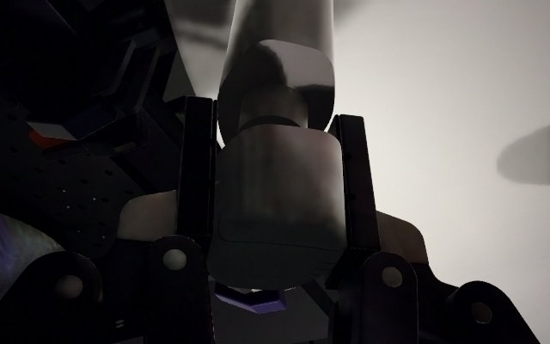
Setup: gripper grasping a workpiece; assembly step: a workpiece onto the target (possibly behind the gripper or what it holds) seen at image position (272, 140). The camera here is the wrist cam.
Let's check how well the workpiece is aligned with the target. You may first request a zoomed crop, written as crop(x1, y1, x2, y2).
crop(140, 30, 410, 300)
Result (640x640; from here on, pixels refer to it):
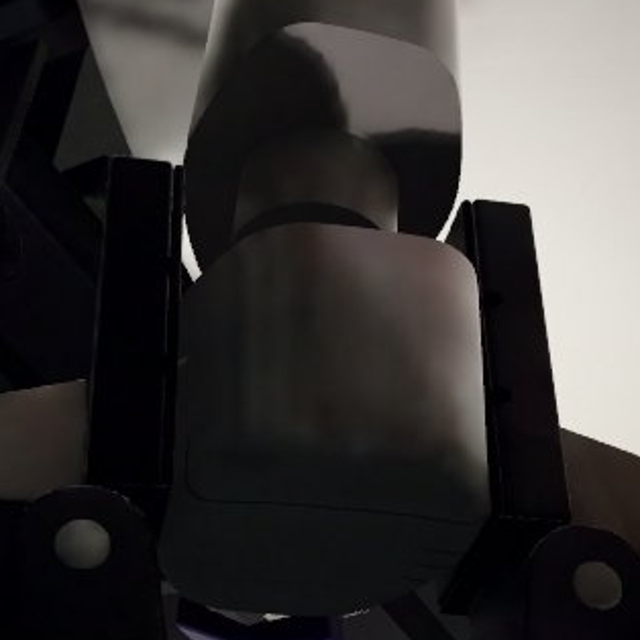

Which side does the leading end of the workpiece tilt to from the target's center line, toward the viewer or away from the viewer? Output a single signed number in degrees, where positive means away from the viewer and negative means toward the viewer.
-10

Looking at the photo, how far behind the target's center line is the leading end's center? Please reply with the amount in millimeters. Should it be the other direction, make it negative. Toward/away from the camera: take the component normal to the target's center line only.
-2.8

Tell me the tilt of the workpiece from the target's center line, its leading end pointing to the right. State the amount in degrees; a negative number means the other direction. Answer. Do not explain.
-3

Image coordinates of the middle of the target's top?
[313, 261]

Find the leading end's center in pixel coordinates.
[314, 347]

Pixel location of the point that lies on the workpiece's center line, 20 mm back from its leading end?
[314, 535]

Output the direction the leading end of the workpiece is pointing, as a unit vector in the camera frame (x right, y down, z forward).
[0.00, -0.88, 0.48]

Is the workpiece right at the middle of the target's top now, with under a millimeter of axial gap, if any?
no

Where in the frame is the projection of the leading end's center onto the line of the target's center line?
[306, 363]

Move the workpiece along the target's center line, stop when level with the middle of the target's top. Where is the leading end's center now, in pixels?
[321, 244]

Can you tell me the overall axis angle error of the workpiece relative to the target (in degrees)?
11°
